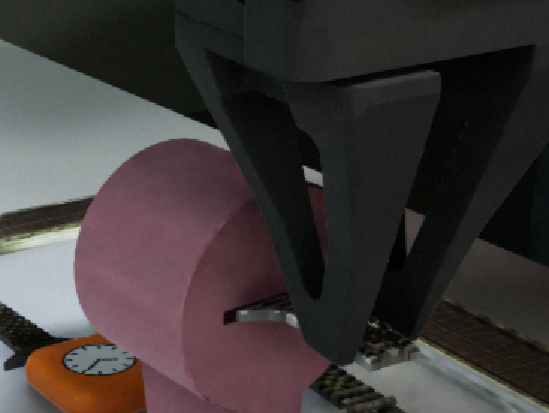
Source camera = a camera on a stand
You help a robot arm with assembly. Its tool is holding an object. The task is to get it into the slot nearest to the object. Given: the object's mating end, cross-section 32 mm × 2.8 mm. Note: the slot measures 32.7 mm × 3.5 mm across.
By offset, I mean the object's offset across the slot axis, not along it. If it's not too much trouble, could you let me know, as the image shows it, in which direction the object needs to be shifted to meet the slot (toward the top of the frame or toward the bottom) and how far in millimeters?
Toward the bottom of the frame, 2.0 mm
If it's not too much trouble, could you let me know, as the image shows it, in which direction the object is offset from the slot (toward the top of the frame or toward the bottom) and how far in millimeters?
Toward the top of the frame, 2.0 mm
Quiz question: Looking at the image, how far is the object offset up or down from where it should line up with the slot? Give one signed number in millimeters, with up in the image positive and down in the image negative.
+2.0 mm
